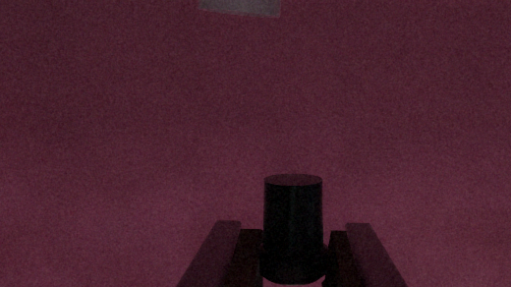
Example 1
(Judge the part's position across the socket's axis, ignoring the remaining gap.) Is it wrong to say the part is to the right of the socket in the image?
No
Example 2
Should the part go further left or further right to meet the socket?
left
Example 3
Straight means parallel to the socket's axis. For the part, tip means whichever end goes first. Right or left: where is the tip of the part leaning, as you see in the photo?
left
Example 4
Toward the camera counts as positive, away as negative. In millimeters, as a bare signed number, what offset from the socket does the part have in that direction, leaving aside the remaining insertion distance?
4.1
